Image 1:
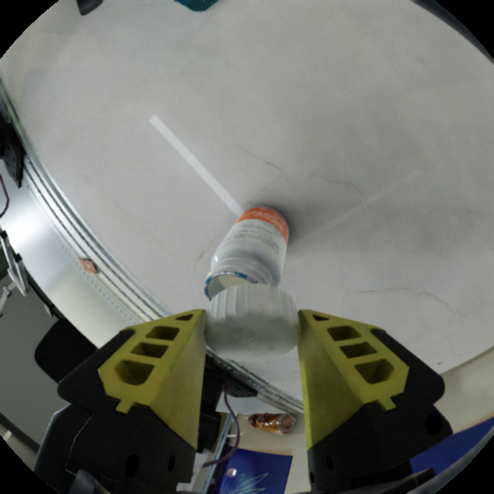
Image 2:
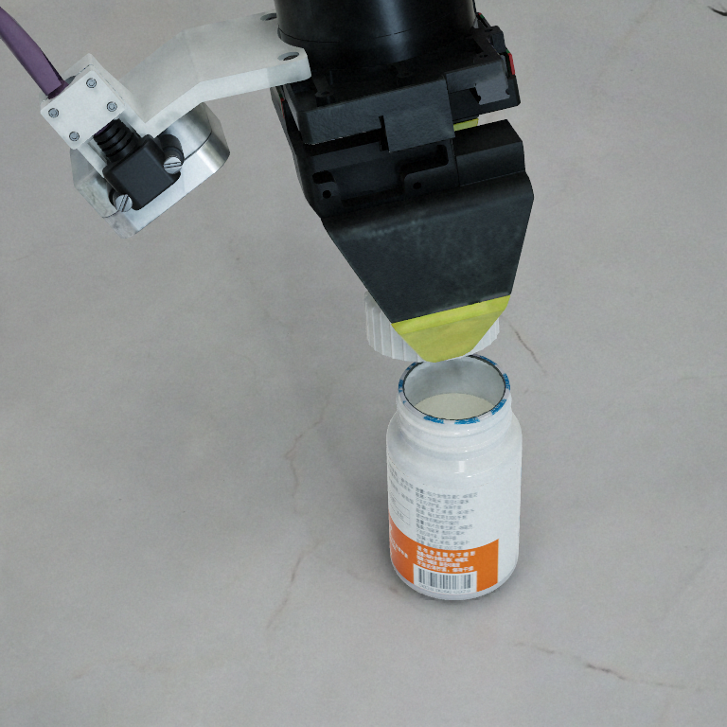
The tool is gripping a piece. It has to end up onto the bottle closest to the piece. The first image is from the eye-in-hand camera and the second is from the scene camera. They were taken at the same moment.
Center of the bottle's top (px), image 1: (234, 297)
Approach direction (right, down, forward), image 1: [0.25, -0.53, 0.81]
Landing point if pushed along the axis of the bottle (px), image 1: (257, 296)
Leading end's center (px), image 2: (433, 333)
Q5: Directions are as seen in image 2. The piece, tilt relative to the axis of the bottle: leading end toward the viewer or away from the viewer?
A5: Toward
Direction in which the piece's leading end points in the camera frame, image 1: [0.00, -0.55, 0.84]
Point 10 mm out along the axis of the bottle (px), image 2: (453, 361)
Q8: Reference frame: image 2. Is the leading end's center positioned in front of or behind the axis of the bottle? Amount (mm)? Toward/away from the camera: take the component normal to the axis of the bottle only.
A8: Behind, 11.2 mm
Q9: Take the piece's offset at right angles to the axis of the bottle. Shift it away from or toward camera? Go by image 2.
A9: Toward
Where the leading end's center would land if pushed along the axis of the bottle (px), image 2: (433, 363)
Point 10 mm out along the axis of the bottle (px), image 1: (228, 311)
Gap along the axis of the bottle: 12.2 mm
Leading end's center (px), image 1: (251, 315)
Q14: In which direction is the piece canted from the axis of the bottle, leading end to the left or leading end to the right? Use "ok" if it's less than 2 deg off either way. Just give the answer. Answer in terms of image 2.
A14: Right
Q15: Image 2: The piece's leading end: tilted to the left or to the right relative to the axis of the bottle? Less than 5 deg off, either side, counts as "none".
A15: none
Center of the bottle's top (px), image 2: (453, 385)
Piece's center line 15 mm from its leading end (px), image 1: (252, 342)
